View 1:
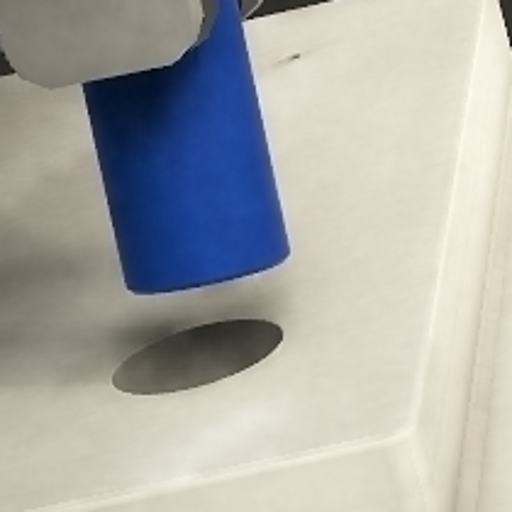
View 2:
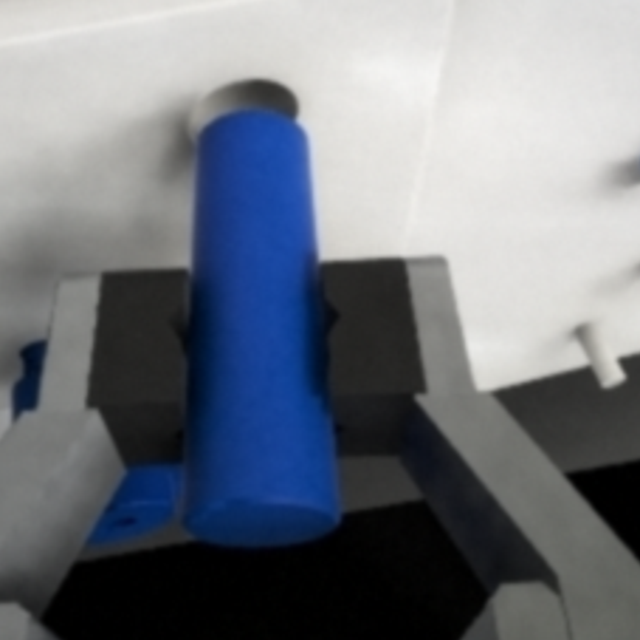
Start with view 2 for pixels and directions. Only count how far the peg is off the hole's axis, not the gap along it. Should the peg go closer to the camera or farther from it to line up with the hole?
Farther
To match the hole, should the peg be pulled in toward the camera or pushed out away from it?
Pushed out
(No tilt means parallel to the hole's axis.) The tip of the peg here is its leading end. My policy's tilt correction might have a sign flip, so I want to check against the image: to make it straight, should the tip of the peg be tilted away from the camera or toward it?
The tip should be tilted toward the camera.
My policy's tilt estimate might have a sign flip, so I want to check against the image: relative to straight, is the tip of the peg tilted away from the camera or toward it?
The tip is tilted away from the camera.
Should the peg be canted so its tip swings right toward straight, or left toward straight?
Left
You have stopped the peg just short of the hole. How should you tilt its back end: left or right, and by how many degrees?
Right, 11°
